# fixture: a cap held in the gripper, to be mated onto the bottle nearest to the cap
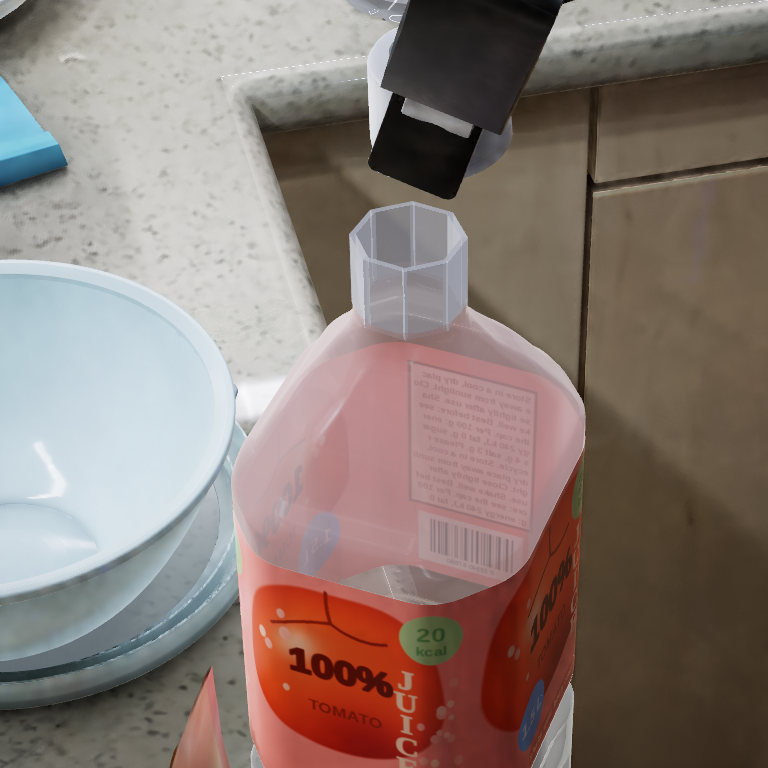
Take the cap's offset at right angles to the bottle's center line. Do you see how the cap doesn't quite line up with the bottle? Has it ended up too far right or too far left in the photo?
It's ended up too far right.
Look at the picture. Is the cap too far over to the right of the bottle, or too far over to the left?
right
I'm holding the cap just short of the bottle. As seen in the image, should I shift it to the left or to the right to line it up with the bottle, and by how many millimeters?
To the left, 7.9 mm
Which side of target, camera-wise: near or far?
Far.
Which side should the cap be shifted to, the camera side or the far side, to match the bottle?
The camera side, 11.7 mm.
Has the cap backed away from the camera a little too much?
Yes
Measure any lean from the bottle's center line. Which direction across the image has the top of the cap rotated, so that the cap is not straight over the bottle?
Left
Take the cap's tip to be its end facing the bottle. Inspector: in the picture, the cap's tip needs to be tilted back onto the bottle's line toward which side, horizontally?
Left
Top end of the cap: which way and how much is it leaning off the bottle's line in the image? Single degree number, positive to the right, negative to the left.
-5°
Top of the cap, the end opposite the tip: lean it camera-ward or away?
Away
